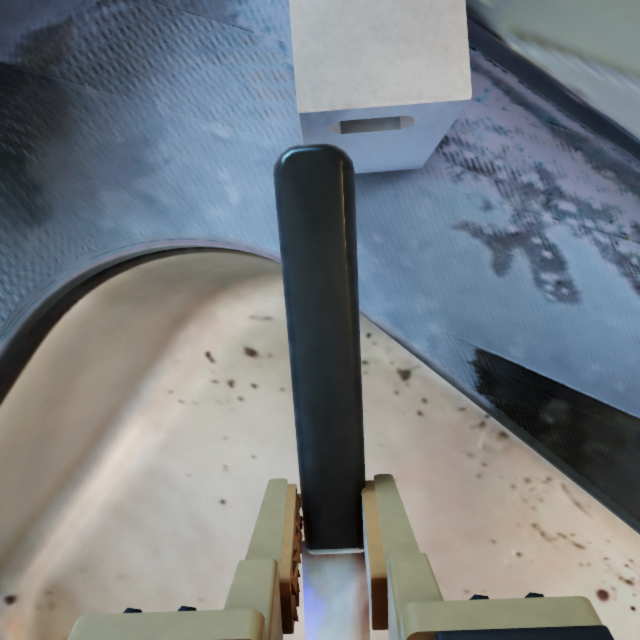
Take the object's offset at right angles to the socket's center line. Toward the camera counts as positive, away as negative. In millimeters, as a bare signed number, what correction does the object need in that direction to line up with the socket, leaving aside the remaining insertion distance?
-2.6
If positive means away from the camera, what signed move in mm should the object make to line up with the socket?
+2.6 mm
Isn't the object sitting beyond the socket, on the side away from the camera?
No
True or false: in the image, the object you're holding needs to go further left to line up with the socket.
False
